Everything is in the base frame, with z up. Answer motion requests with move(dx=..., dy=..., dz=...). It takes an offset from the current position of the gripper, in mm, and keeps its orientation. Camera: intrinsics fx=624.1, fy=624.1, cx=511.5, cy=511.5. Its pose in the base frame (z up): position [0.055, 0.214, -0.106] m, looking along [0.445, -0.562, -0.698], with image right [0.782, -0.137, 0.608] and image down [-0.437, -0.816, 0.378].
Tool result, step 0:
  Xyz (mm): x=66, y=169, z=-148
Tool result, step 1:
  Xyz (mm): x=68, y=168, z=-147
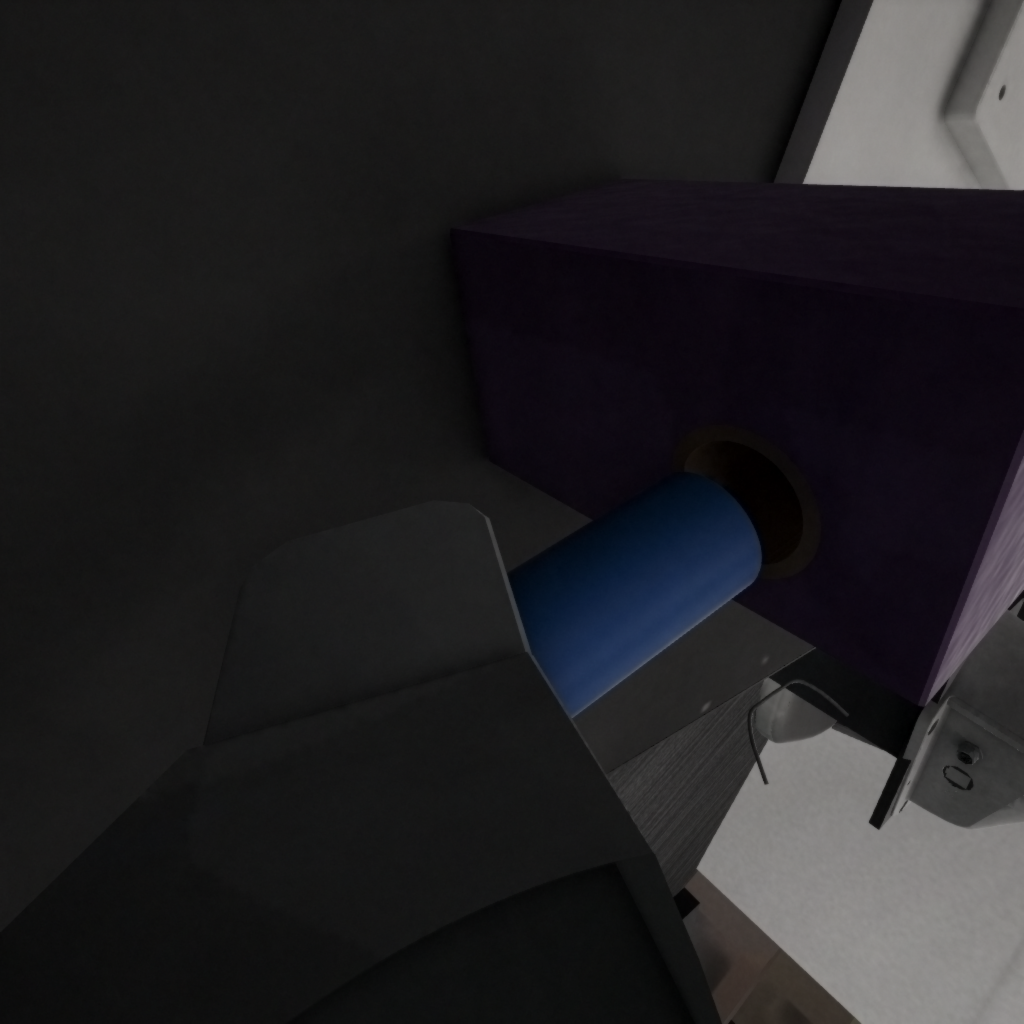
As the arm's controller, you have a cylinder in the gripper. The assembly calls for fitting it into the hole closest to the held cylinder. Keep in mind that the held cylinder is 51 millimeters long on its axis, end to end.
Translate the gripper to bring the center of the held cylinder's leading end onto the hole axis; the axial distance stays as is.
move(dx=0, dy=-2, dz=-2)
